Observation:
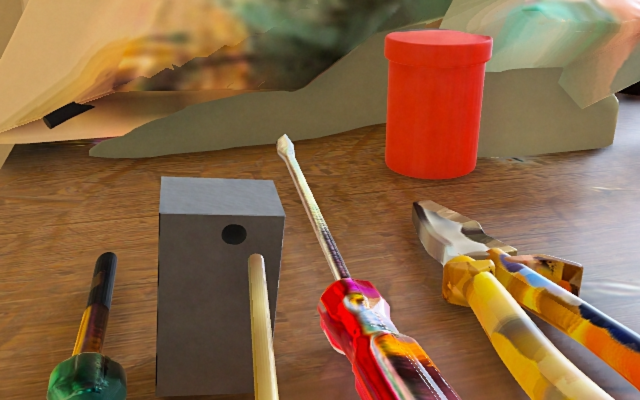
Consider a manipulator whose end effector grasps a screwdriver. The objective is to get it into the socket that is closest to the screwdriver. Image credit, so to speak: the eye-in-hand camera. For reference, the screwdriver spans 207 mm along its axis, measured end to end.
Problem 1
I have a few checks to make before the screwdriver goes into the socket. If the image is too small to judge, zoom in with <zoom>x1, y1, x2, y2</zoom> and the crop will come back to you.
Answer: <zoom>170, 150, 330, 310</zoom>
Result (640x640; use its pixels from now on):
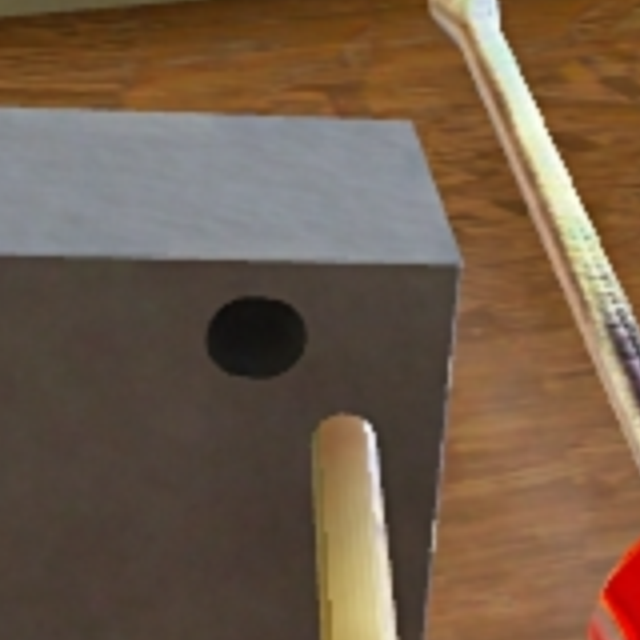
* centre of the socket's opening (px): (256, 338)
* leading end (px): (344, 440)
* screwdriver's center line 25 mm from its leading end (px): (336, 611)
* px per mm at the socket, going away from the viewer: 11.5
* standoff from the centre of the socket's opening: 23 mm
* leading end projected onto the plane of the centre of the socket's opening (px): (312, 303)
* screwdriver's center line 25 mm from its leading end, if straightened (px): (387, 631)
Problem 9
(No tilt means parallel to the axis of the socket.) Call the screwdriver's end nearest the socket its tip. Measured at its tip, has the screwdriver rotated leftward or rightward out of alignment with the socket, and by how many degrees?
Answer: Rightward, 6°
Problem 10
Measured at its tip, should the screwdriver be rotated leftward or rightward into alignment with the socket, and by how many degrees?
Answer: Leftward, 6°
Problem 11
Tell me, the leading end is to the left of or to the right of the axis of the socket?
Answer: right
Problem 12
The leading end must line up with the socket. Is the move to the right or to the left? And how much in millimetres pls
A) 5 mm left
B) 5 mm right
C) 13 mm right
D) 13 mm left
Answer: A
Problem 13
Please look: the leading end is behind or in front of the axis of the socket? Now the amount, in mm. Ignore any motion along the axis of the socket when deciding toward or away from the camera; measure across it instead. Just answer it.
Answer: in front, 2 mm
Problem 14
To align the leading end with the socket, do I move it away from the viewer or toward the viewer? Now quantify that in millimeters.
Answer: away, 2 mm
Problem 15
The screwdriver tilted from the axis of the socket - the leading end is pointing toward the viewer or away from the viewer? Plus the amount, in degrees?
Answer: away, 5 degrees
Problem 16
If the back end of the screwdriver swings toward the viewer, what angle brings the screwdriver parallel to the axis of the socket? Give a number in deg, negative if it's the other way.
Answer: -5
